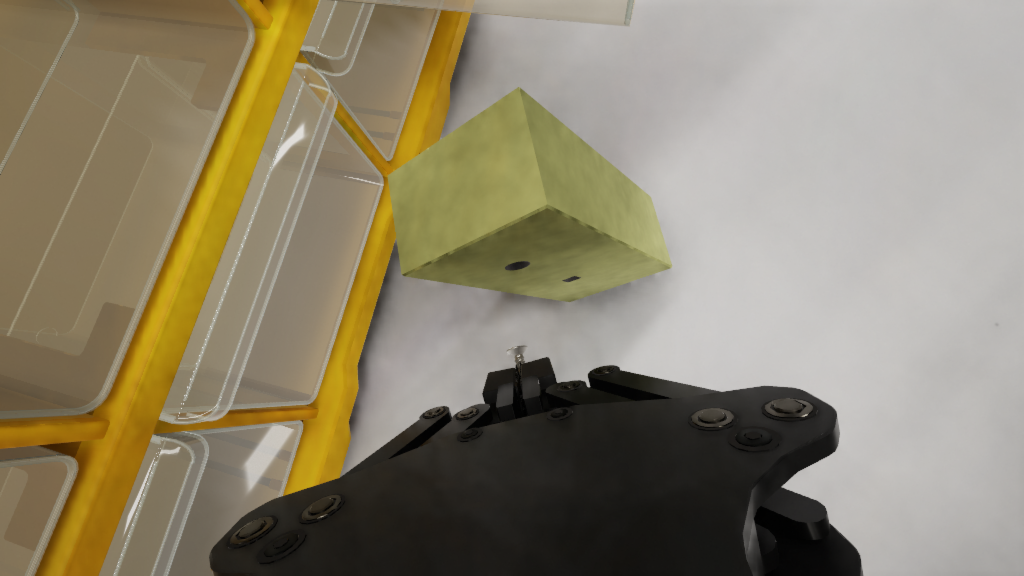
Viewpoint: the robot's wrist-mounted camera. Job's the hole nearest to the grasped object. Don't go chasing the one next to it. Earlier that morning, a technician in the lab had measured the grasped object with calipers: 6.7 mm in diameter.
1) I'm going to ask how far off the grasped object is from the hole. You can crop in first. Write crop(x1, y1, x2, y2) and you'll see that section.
crop(410, 250, 560, 400)
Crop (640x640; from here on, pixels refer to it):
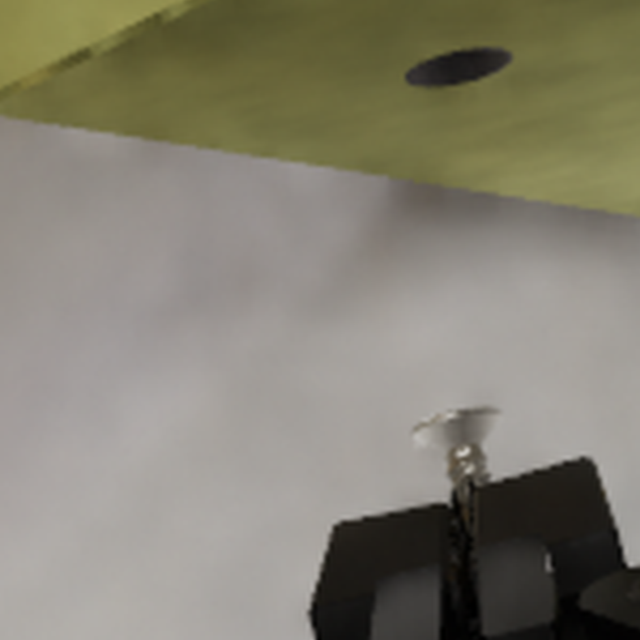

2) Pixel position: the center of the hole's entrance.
(459, 67)

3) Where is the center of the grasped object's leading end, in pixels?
(456, 420)

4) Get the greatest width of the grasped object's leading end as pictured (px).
92 px

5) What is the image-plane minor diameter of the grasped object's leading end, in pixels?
20 px

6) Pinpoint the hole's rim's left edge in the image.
(408, 78)

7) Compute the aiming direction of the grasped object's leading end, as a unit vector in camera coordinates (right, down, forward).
[-0.21, -0.91, 0.35]

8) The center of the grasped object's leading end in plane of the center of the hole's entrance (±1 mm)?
no

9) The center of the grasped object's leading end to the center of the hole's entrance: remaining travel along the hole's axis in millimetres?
27.0 mm

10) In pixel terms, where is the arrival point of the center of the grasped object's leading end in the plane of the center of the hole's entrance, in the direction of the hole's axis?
(385, 72)

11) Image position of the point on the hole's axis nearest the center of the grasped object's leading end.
(532, 409)

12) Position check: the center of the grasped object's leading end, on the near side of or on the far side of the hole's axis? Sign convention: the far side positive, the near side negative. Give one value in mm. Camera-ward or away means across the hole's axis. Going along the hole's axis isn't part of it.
-2.8

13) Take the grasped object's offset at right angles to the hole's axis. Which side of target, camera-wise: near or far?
Near.

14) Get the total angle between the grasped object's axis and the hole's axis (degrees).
5.7°
